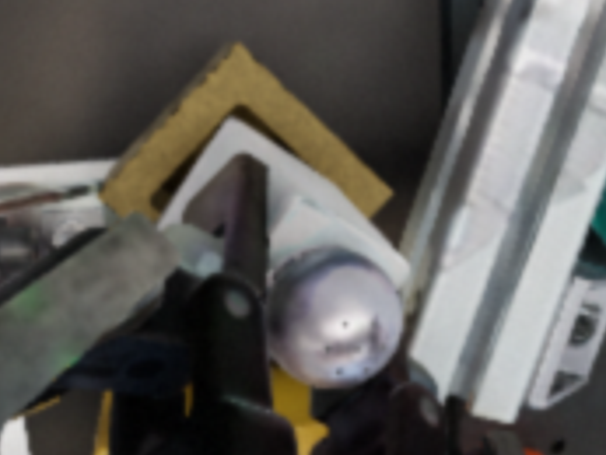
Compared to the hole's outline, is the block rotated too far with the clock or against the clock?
against
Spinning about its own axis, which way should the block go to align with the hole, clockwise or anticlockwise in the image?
It should go clockwise.
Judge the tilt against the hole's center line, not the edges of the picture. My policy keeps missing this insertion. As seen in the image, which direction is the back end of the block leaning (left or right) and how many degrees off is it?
Right, 8.5 degrees
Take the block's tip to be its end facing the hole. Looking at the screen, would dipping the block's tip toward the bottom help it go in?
Yes
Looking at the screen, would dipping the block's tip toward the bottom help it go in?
Yes
